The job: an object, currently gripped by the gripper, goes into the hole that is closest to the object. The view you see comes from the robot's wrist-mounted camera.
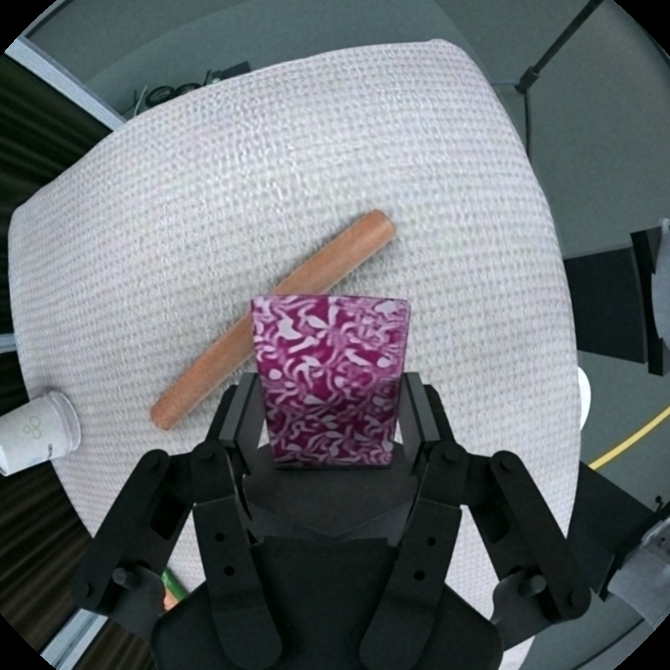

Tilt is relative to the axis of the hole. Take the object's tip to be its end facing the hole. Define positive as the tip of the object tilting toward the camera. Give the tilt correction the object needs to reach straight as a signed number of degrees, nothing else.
18.0
